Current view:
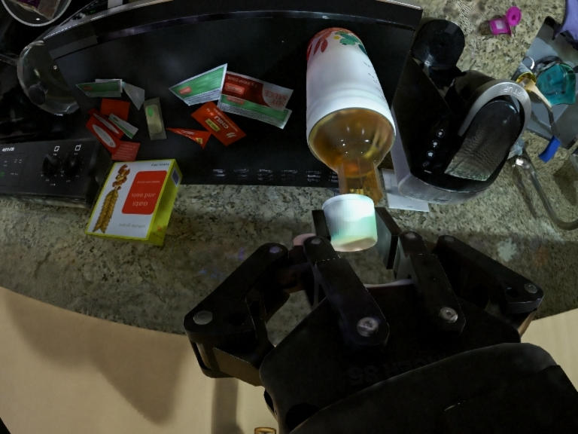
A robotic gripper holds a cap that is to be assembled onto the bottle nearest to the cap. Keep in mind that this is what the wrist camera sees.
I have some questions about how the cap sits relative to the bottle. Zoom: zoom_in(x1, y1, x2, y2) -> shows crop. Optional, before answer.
zoom_in(300, 150, 440, 290)
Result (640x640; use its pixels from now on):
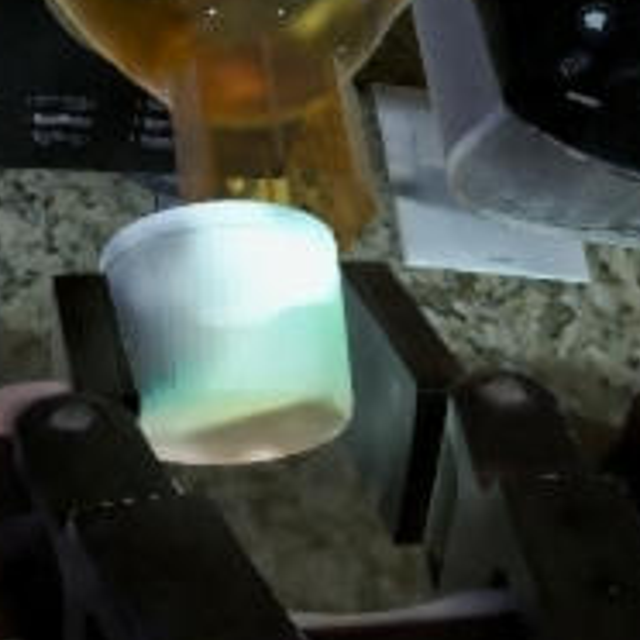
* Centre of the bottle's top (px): (280, 219)
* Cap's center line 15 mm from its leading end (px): (223, 360)
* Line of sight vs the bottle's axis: 56°
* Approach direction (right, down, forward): [0.03, -0.86, 0.51]
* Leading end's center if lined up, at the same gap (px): (284, 248)
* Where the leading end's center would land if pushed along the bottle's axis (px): (214, 226)
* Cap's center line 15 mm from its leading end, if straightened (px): (226, 354)
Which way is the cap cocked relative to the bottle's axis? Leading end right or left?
Right
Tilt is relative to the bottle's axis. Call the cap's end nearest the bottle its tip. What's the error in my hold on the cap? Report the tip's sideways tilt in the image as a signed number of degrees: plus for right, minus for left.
2°
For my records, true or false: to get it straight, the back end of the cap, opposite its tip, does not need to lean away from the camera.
True
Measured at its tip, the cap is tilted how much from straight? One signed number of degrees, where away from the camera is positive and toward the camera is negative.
-6°
